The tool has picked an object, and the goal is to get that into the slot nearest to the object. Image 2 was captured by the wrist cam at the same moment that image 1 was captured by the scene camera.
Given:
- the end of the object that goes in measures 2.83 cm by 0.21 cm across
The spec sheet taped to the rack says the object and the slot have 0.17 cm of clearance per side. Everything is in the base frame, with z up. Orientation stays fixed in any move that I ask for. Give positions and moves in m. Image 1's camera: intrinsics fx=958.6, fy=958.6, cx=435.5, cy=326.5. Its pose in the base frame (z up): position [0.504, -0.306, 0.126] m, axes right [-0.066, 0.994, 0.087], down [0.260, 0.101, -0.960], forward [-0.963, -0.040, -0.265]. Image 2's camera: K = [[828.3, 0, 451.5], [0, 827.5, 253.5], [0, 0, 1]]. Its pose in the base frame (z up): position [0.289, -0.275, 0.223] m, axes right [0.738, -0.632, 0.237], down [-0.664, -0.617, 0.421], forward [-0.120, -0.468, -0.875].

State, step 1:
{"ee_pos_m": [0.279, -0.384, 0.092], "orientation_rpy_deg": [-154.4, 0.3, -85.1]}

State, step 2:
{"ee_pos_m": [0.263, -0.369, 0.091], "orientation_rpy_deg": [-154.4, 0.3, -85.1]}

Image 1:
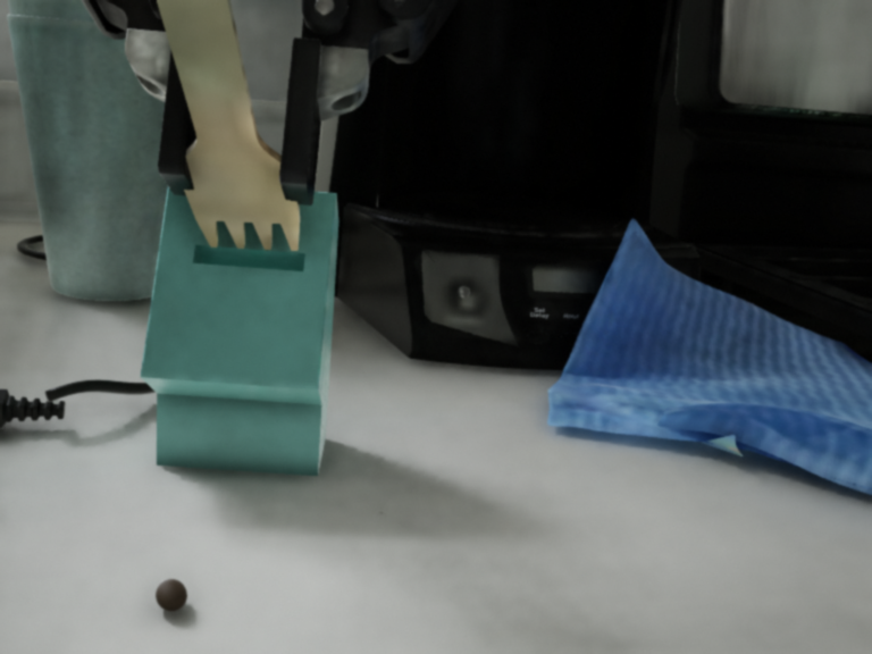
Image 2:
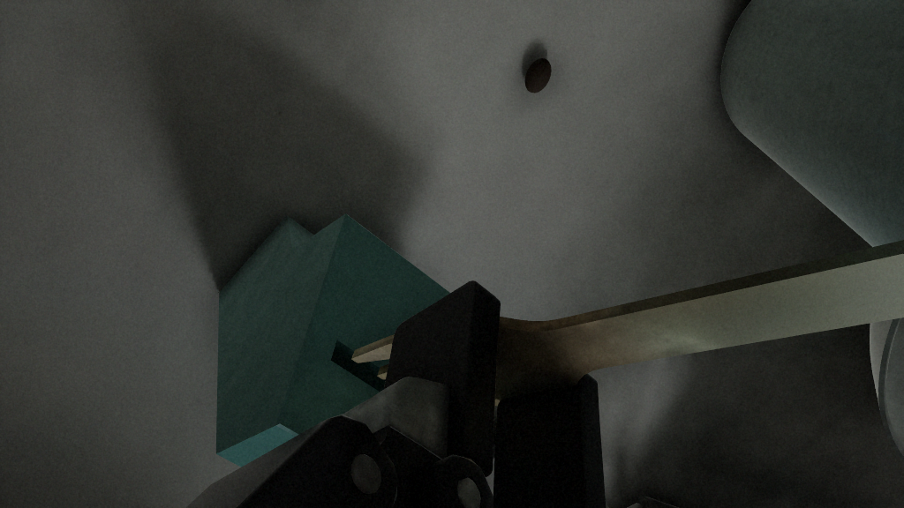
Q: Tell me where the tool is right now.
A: [0.263, -0.369, 0.091]

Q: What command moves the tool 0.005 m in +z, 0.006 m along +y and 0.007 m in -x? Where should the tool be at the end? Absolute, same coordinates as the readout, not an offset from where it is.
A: [0.256, -0.363, 0.096]
